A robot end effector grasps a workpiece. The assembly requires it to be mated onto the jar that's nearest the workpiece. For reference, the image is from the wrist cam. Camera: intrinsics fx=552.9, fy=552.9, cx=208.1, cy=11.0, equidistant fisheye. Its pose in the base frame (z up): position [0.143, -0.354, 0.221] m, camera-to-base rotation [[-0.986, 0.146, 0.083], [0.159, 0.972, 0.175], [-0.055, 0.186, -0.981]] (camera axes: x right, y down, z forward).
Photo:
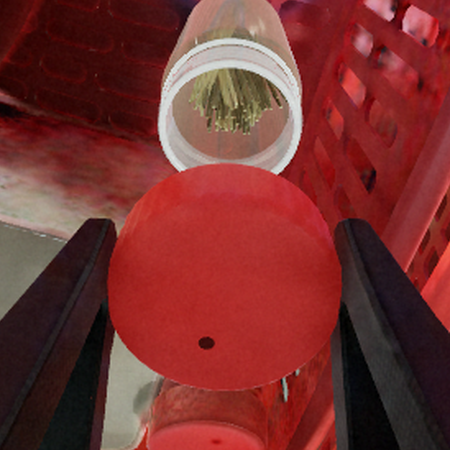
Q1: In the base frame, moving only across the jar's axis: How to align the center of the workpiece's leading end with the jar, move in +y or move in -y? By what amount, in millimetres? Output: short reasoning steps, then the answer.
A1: Move right ≈ -0.4 mm, along [-0.98, 0.19, 0.00]
Move away from the camera ≈ -15.7 mm, along [0.19, 0.98, 0.00]
y: -0.4 × 0.19 + -15.7 × 0.98 = -15.5 mm
=> -y, 15.5 mm
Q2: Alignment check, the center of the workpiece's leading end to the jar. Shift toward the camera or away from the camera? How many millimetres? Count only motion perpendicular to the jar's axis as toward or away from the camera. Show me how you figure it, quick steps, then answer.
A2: Leading end at (224, 262), jar at (229, 129)
Gap along the axis ≈ 32.0 mm
Pushed straight on, it lands at (228, 186)
Its miss has a component of 57.2 px away from the camera
Scale that way ≈ 3.65 px/mm
Offset = 57.2 / 3.65 = 15.7 mm
=> toward, 15.7 mm
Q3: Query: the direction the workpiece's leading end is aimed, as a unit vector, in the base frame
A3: [0.05, 0.15, -0.99]
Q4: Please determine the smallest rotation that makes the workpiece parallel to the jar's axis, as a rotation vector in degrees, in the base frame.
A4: [-9, 3, 0]
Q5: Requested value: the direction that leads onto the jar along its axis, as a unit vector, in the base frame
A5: [0.00, 0.00, -1.00]
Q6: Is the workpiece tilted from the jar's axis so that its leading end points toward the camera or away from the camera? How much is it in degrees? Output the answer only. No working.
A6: away, 9°
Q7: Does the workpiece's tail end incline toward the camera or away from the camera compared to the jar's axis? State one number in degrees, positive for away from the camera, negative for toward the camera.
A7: -9
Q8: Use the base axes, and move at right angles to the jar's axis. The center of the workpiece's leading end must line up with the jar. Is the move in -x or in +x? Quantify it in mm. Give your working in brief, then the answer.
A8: Move right ≈ -0.4 mm, along [-0.98, 0.19, 0.00]
Move away from the camera ≈ -15.7 mm, along [0.19, 0.98, 0.00]
x: -0.4 × -0.98 + -15.7 × 0.19 = -2.6 mm
=> -x, 2.6 mm
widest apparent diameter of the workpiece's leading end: 214 px
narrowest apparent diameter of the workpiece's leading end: 184 px
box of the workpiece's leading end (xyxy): [118, 162, 332, 347]
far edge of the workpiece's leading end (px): (220, 347)
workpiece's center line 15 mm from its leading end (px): (224, 301)
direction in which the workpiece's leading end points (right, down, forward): [0.03, -0.03, 1.00]
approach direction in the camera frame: [0.05, -0.19, 0.98]
